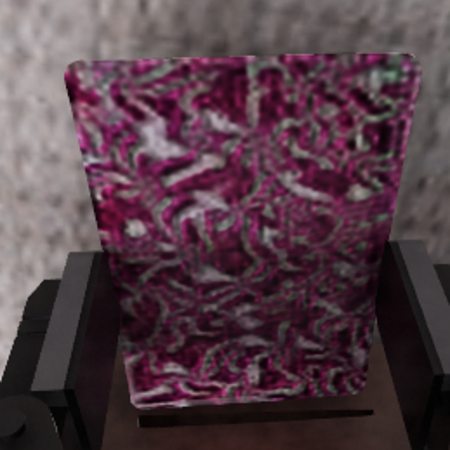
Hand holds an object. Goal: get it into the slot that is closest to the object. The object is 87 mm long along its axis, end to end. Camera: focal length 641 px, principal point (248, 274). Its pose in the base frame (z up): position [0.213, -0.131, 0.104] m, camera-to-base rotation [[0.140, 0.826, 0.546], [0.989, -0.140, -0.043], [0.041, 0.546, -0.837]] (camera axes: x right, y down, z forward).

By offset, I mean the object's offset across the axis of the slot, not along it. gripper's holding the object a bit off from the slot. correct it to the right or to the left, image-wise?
to the right

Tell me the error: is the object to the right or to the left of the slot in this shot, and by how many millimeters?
To the left, 2 millimeters

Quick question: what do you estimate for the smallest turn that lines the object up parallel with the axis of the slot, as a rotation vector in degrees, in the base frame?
[-1, -8, -2]

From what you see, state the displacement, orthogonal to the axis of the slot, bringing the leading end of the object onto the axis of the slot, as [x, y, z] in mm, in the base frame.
[0.4, 2.2, 0.0]

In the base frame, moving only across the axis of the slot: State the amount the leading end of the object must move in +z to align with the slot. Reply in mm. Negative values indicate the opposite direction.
0

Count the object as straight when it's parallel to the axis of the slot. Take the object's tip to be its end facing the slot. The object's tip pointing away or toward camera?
away

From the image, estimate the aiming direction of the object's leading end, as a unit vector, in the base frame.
[0.98, -0.12, -0.14]

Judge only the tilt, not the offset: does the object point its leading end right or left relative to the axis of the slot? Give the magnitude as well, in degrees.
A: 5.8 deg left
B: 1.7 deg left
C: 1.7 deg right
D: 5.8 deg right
C

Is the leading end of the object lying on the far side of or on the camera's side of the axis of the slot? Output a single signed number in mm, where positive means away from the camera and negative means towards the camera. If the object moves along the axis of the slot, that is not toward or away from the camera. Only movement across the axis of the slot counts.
0

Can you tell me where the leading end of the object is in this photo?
(249, 401)

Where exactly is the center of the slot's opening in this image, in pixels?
(257, 418)

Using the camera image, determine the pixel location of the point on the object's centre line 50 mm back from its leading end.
(246, 242)

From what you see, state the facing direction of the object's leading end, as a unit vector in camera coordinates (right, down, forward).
[0.01, 0.75, 0.66]

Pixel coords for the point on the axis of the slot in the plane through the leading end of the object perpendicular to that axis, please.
(258, 401)

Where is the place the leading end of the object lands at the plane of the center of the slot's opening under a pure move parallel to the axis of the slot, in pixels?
(248, 418)

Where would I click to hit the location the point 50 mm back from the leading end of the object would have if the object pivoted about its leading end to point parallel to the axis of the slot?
(255, 222)
